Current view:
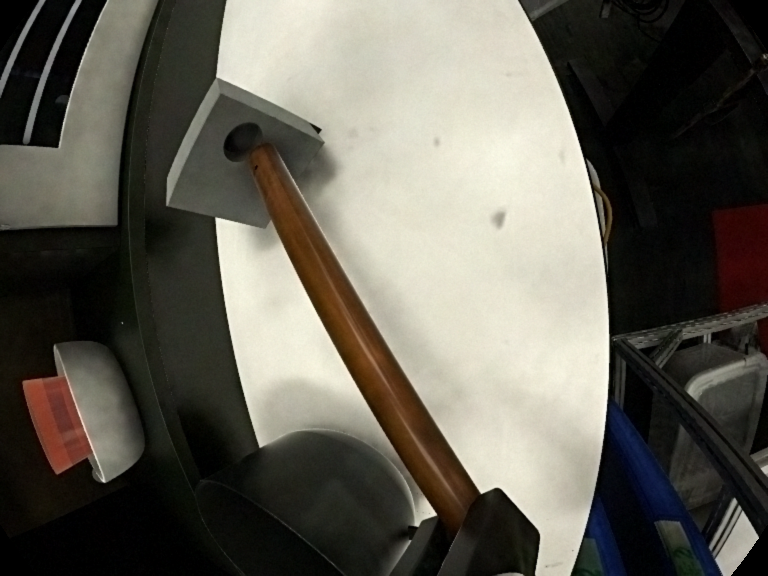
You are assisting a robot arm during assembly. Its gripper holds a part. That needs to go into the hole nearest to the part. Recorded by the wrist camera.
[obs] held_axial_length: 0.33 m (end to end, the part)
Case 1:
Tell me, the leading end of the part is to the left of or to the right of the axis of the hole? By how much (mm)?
5.6 mm right
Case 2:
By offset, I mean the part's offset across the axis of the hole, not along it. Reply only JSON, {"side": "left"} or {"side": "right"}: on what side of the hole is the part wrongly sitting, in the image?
{"side": "right"}
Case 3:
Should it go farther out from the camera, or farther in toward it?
Farther in toward the camera, 10.0 mm.
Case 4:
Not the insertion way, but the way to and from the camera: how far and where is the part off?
10.0 mm too far from the camera
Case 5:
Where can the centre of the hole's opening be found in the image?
(242, 142)
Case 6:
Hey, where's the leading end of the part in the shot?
(260, 155)
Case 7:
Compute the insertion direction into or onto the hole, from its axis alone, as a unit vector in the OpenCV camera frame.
[-0.48, -0.75, 0.45]
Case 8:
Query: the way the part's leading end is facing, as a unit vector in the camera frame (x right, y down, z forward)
[-0.50, -0.75, 0.44]
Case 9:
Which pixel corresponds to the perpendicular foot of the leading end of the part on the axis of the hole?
(243, 143)
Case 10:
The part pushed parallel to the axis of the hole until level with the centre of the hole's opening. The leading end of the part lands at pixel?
(260, 154)
